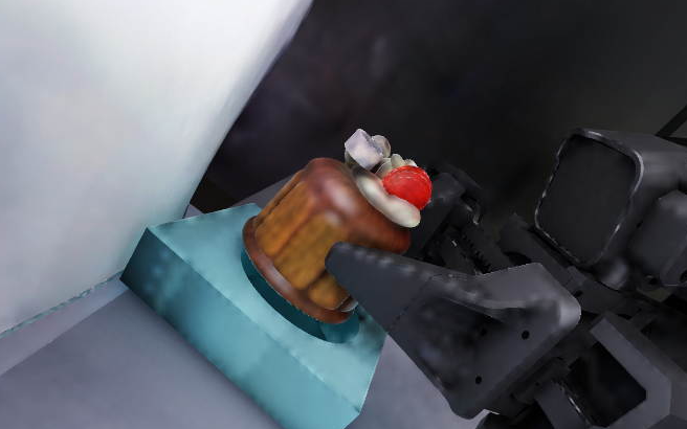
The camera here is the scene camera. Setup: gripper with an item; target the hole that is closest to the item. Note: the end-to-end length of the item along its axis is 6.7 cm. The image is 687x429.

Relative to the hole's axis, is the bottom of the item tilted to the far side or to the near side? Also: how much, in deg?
0.6 deg to the far side
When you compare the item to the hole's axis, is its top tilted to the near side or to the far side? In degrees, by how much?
0.6 deg to the near side
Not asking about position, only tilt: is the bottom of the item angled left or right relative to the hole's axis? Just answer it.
Left
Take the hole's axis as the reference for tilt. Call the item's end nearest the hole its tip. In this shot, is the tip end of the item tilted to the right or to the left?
It's tilted to the left.
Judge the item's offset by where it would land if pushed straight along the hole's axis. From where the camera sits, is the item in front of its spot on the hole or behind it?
behind
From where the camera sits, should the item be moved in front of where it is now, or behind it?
in front
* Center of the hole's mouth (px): [302, 287]
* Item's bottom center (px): [297, 269]
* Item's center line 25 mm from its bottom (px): [333, 230]
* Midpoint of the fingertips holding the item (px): [320, 222]
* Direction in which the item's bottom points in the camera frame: [-0.61, 0.66, 0.44]
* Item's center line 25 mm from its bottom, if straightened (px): [330, 227]
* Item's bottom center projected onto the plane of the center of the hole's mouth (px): [292, 276]
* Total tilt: 4.5 deg
